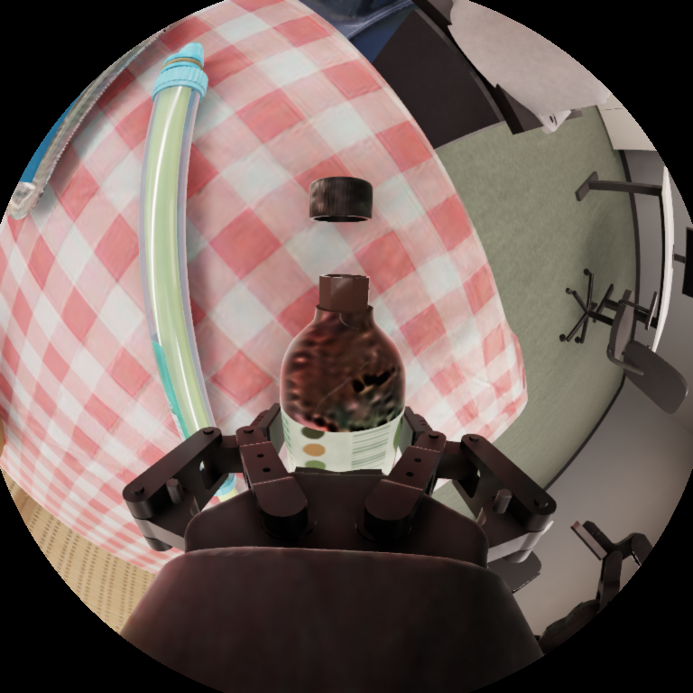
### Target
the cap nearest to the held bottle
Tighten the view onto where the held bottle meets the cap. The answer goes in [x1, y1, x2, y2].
[220, 140, 500, 420]
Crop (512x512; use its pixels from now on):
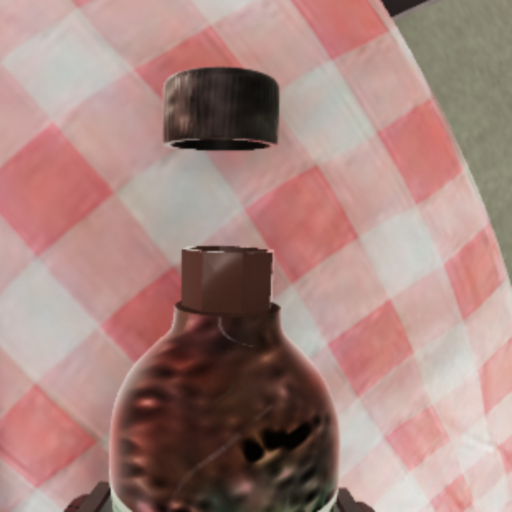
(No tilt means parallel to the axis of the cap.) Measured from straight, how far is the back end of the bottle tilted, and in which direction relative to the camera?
2°, toward the camera
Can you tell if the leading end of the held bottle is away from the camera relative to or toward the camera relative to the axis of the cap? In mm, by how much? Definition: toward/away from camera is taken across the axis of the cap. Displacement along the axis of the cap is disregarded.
Can't tell exactly from this view: somewhere between 10 mm toward and 6 mm away. A closer look or another angle would help.
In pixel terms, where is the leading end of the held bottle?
x=229, y=248
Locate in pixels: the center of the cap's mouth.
x=220, y=145
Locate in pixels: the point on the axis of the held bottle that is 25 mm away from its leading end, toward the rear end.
x=226, y=346
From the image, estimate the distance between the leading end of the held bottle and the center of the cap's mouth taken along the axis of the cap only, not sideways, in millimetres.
26 mm
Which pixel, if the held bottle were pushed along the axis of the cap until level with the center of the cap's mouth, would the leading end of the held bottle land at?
x=230, y=143
